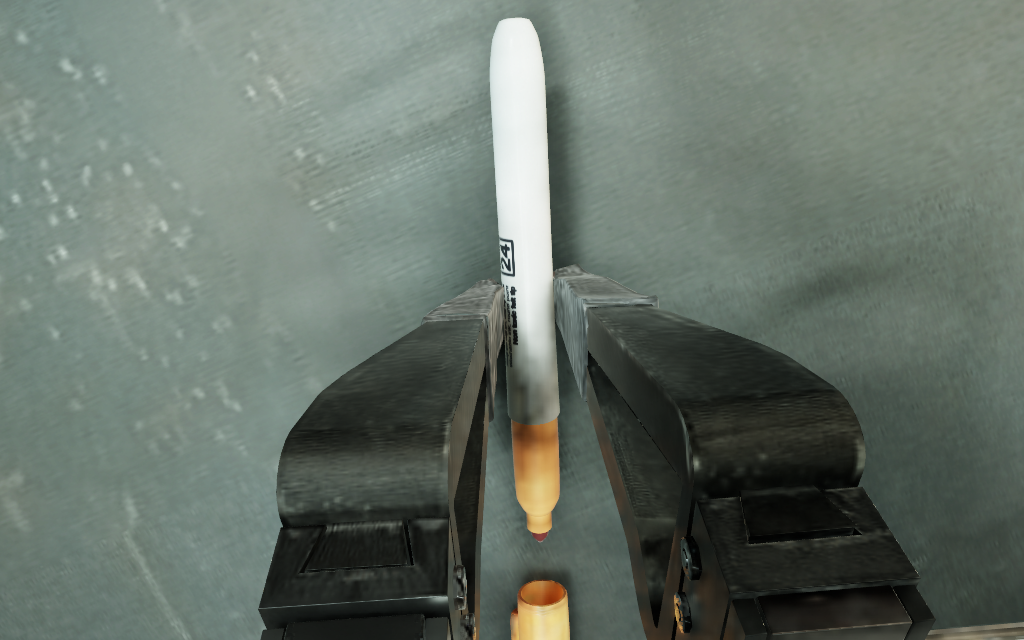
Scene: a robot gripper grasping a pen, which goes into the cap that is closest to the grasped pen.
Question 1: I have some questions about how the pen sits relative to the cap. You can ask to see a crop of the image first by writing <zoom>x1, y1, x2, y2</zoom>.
<zoom>440, 430, 640, 630</zoom>
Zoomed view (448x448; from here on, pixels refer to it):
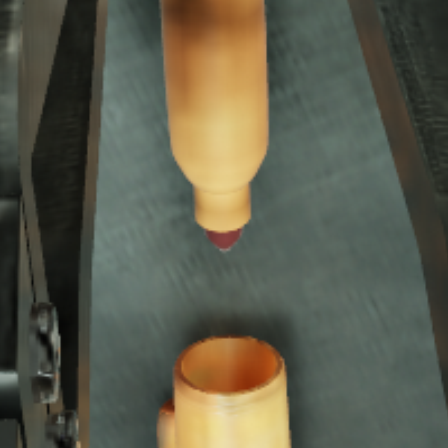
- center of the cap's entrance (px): (228, 364)
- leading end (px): (224, 249)
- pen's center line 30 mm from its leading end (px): (213, 18)
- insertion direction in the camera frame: [0.05, 0.99, 0.15]
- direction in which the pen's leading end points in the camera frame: [0.06, 0.95, 0.32]
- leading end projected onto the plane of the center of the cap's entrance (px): (230, 365)

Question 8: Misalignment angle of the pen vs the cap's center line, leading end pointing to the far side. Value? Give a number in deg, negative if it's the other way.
10
